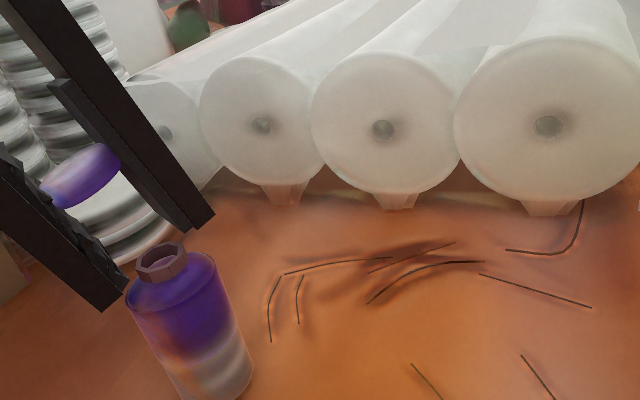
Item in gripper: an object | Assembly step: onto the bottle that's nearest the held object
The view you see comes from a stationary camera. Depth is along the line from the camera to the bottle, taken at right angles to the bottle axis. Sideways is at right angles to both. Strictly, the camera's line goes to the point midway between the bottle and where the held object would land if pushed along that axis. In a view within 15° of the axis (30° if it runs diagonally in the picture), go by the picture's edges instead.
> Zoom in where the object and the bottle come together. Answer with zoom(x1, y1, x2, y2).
zoom(0, 120, 220, 340)
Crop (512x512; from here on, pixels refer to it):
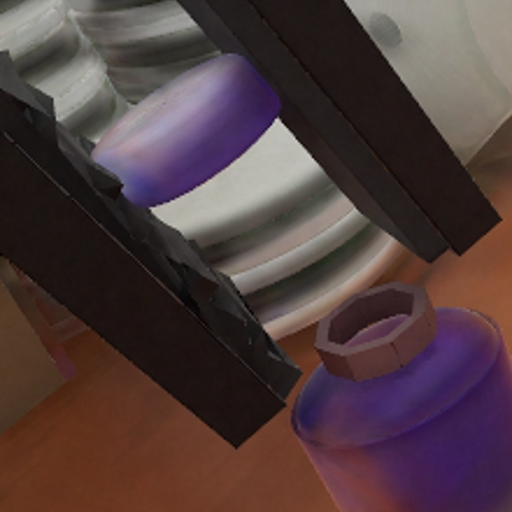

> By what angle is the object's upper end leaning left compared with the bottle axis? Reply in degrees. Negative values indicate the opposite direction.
+14
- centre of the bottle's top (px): [371, 316]
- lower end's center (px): [212, 154]
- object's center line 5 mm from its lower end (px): [179, 118]
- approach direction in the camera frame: [0.20, 0.84, 0.50]
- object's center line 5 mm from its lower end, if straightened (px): [190, 113]
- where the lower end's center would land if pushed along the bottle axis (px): [304, 329]
